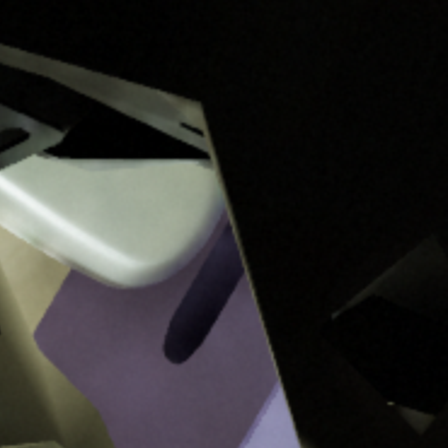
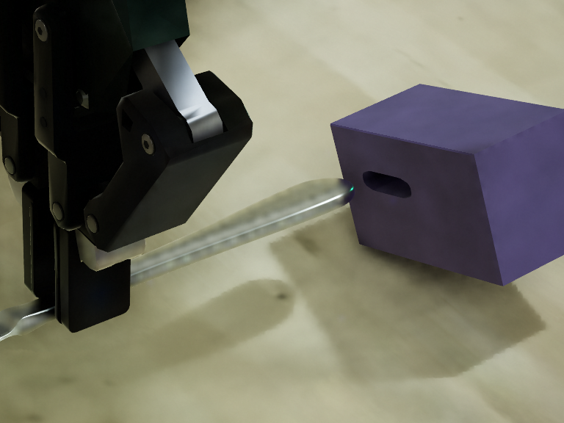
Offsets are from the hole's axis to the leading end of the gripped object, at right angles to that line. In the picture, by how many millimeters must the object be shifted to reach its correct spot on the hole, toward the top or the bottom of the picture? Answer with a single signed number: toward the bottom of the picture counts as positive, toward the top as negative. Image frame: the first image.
+6.0 mm
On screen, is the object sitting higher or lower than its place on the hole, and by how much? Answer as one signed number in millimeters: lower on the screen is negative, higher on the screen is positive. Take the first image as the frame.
+6.0 mm
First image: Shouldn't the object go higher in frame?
No
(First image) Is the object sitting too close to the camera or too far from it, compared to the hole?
Too close
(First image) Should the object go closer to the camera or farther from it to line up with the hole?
Farther
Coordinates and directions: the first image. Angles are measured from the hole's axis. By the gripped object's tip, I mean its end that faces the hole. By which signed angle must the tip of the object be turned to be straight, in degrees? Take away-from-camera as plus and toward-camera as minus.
-2°
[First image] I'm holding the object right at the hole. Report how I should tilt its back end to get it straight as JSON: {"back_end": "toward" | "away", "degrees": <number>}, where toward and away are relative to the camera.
{"back_end": "away", "degrees": 2}
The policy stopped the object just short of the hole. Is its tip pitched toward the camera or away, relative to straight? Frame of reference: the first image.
Its tip is pitched away from the camera.
